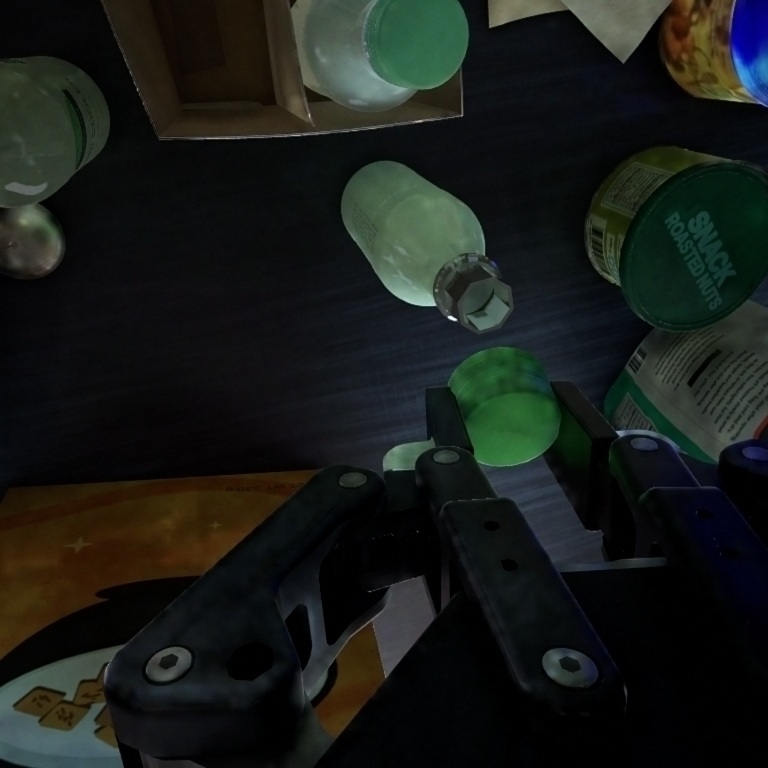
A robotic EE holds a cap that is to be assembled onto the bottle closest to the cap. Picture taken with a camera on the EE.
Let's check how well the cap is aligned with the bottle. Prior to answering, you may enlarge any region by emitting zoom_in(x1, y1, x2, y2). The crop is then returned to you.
zoom_in(260, 200, 570, 510)
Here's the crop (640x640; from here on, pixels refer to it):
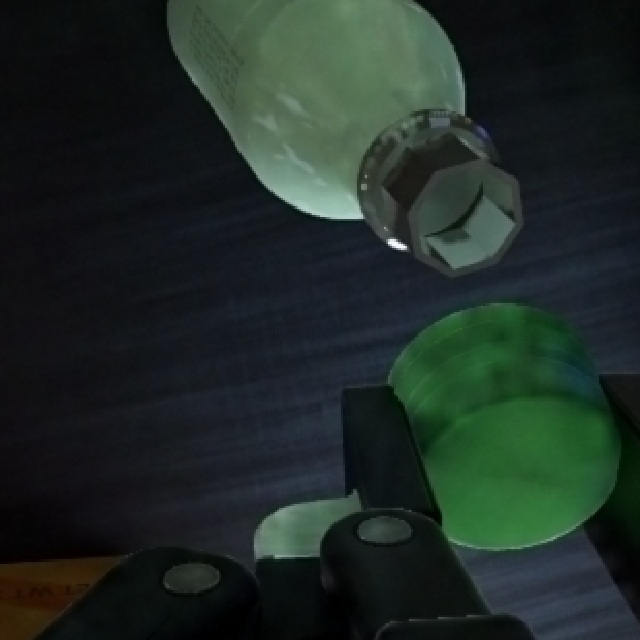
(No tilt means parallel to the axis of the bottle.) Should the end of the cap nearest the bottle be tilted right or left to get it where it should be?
left
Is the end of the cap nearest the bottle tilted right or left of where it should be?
right
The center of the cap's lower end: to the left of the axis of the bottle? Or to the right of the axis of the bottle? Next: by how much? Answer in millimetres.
left, 18.0 mm
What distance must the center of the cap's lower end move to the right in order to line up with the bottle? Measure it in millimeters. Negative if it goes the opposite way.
18.0
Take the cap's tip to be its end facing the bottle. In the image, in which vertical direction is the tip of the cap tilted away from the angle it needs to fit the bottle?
Up
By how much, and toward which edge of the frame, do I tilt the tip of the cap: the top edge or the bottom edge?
11° toward the bottom edge
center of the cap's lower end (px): (485,380)
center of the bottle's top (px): (466,219)
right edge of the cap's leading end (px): (584,379)
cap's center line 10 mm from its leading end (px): (502,431)
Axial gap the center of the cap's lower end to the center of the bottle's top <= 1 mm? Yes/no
no
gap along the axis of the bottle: 55.2 mm
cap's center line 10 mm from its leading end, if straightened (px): (516,417)
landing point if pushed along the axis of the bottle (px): (360,226)
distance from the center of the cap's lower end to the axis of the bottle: 18.0 mm
